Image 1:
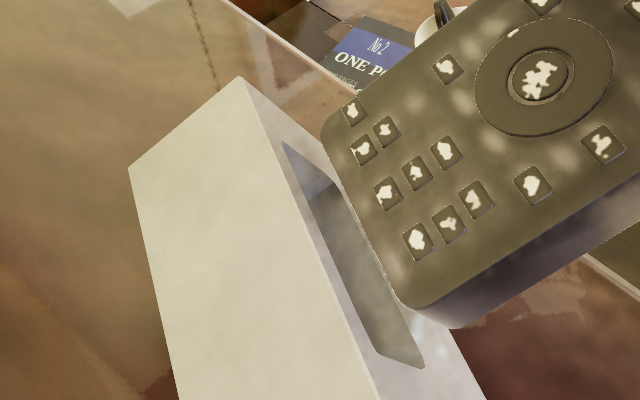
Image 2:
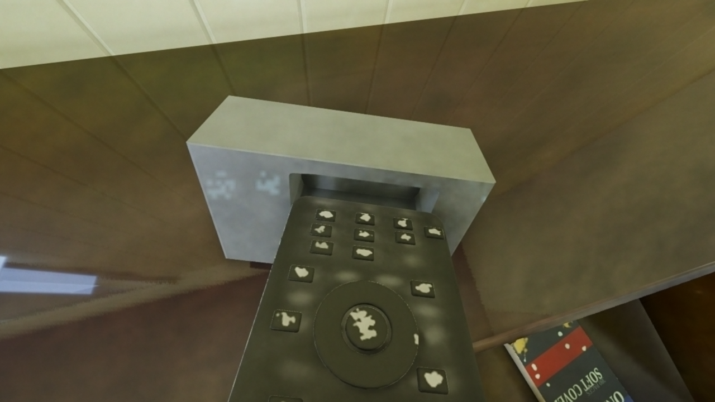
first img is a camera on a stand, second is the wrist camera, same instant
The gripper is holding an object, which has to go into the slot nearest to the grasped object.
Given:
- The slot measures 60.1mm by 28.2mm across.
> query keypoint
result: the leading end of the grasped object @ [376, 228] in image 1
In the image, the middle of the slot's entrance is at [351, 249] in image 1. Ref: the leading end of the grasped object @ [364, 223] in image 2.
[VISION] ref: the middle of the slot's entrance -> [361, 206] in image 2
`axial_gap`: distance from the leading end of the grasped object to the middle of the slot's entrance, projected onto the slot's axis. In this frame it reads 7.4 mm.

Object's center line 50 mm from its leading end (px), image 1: [562, 98]
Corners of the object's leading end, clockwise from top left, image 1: [314, 132], [359, 169], [446, 334], [401, 311]
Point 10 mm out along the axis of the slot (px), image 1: [385, 226]
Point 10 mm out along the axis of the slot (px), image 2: [360, 223]
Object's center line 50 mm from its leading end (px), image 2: [359, 353]
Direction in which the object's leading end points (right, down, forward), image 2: [0.05, -0.67, 0.74]
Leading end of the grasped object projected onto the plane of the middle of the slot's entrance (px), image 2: [365, 210]
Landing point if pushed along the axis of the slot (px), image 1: [352, 245]
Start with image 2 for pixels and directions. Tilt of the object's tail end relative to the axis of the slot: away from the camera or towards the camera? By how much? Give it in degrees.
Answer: Towards, 1°
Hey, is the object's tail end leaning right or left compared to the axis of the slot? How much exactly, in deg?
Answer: 0°
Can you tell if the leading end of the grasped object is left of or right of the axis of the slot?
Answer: Right
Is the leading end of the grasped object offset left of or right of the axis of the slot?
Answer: Right
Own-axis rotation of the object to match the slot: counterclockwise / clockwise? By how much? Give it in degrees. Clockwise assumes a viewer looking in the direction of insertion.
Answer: Counterclockwise, 1°
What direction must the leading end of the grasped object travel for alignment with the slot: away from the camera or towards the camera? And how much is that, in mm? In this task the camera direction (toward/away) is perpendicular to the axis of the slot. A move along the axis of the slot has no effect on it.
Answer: Towards, 2.4 mm
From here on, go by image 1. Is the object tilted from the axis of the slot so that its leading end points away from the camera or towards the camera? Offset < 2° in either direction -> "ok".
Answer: ok
